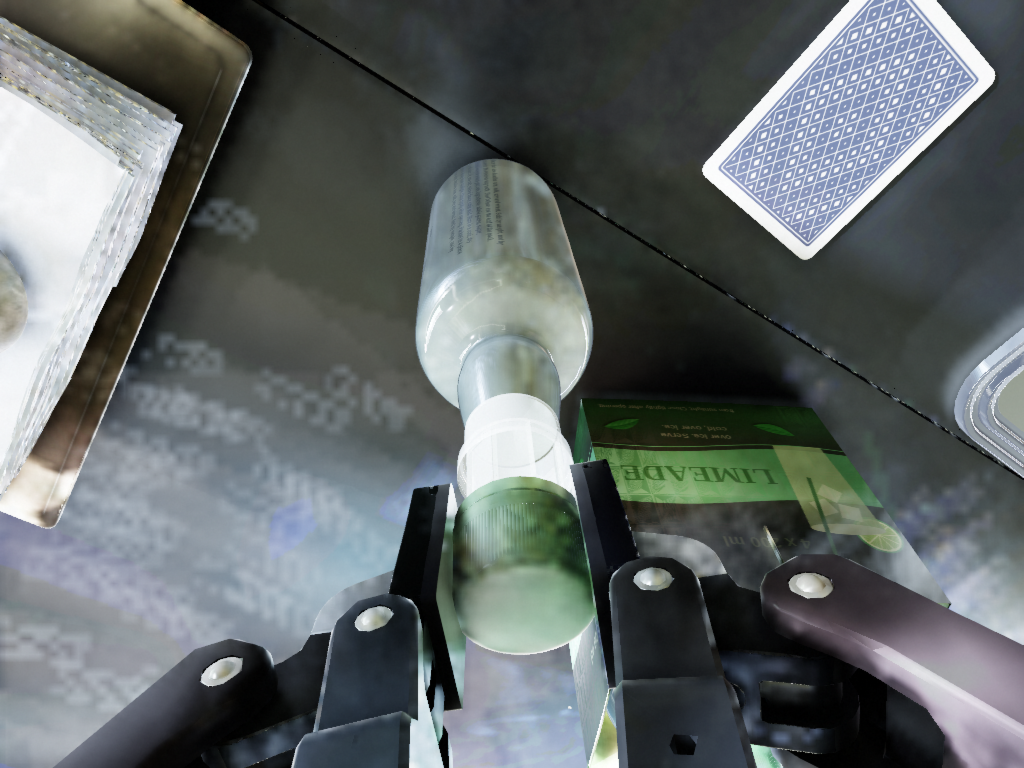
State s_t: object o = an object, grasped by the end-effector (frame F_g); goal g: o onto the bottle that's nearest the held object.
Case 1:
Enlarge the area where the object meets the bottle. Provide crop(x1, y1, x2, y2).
crop(380, 420, 600, 640)
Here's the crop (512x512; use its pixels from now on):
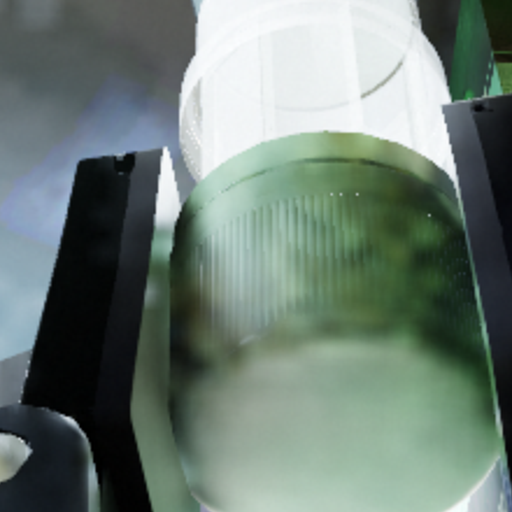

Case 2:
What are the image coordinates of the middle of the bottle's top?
[324, 217]

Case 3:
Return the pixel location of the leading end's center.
[323, 245]

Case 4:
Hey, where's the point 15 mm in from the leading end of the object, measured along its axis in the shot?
[334, 389]

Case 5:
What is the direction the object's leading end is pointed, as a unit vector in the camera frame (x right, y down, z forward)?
[-0.04, -0.54, 0.84]

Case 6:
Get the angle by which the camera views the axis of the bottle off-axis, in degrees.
45

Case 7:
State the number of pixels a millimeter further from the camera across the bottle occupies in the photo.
8.8

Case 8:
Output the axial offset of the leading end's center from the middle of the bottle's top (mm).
1.4

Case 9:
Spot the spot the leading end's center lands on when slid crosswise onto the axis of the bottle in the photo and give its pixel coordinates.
[325, 229]

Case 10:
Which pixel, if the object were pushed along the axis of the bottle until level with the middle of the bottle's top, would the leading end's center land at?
[322, 232]

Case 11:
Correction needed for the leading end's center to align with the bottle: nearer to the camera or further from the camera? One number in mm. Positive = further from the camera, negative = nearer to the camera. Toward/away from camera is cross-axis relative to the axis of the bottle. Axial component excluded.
-1.8

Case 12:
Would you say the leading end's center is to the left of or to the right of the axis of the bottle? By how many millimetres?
0.2 mm left
